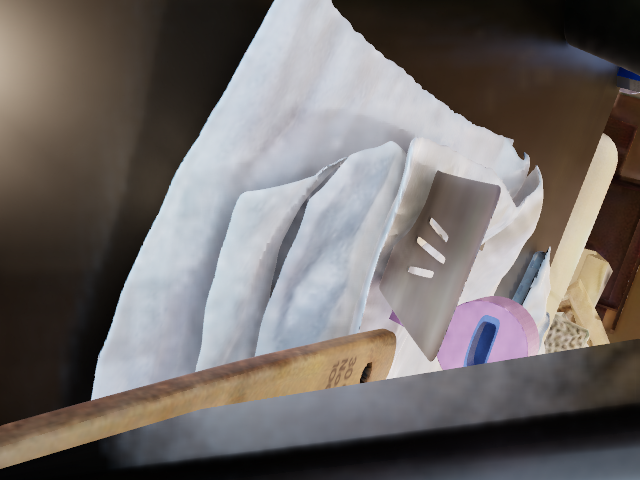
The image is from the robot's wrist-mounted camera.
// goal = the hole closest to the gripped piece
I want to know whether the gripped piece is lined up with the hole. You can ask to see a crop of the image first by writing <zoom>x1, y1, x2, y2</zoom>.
<zoom>230, 130, 570, 470</zoom>
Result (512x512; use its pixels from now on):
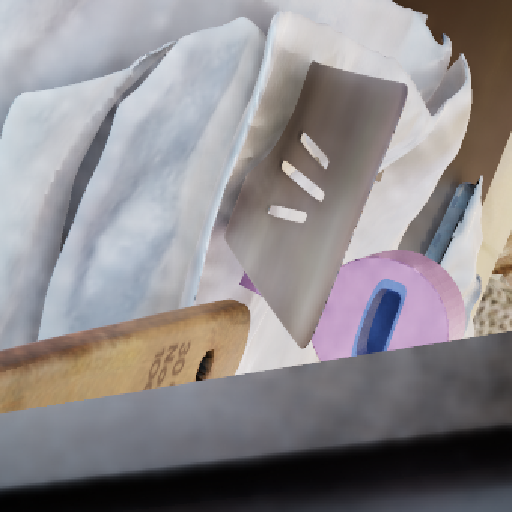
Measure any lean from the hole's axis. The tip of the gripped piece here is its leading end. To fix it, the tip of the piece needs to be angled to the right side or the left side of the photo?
It needs to be angled to the left side.
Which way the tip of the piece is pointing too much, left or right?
It points too much to the right.
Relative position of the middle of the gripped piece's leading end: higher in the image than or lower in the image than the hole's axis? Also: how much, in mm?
8 mm higher
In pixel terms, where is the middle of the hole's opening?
(376, 326)
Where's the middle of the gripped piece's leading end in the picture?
(229, 348)
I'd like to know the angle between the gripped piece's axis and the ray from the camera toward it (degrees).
23
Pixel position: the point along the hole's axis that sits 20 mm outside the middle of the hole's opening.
(359, 336)
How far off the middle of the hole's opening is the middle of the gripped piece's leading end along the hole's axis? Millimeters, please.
Can't tell exactly when looking along the axis: roughly 97 to 132 mm. A side view would help.
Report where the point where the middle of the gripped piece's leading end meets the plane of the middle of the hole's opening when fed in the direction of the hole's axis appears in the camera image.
(352, 298)
